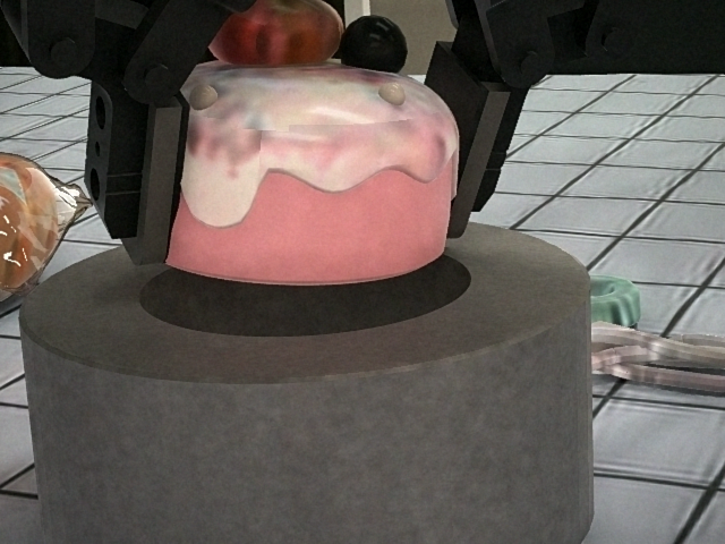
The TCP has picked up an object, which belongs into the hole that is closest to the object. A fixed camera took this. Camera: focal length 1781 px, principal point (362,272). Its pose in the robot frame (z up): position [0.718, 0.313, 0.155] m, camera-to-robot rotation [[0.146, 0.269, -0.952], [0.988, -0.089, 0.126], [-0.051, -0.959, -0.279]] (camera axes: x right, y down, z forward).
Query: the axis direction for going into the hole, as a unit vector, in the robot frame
[0.00, 0.00, -1.00]
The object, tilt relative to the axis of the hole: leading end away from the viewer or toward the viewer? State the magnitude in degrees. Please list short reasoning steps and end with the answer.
Leading end at (291,249)
50 mm back along its center line: (297,9)
If it were straight, that would be at (275,10)
The difference has a component of 0.7 px away from the viewer
At about 0.67 px/mm, that's 0.7 / 0.67 = 1.0 mm
Its top leans asin(1.0 / 50) = 1° that way, so its leading end points toward the viewer
Final answer: Toward, 1 degree
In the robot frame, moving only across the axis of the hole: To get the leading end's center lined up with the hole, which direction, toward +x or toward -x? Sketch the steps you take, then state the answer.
Move to the right ≈ 2.4 mm, along [0.09, 1.00, 0.00]
Move away from the viewer ≈ -4.4 mm, along [-1.00, 0.09, 0.00]
x: 2.4 × 0.09 + -4.4 × -1.0 = 4.6 mm
Final answer: +x
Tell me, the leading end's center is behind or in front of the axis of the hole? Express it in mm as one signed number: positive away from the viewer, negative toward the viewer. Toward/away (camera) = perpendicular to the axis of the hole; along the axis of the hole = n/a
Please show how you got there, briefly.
Leading end at (291,249), hole at (305,284)
Gap along the axis ≈ 6.4 mm
Pushed straight in, it lands at (293,278)
Its miss has a component of 5.9 px away from the viewer
Scale that way ≈ 1.35 px/mm
Offset = 5.9 / 1.35 = 4.4 mm
Final answer: 4.4
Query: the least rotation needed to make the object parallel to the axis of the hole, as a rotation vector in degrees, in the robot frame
[5, 1, 0]
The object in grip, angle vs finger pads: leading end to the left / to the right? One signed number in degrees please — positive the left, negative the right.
0
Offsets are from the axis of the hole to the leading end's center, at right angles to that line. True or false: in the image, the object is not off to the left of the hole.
False
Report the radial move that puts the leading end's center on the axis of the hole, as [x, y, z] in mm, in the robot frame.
[4.6, 2.0, 0.0]
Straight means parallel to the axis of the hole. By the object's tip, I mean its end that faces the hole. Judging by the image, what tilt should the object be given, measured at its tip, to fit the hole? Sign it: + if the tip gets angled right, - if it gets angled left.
5°
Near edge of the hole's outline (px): (309,335)
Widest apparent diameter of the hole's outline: 332 px
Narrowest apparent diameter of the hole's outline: 94 px
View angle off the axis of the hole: 74 degrees
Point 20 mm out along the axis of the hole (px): (299,190)
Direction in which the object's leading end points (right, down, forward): [-0.04, 0.97, 0.25]
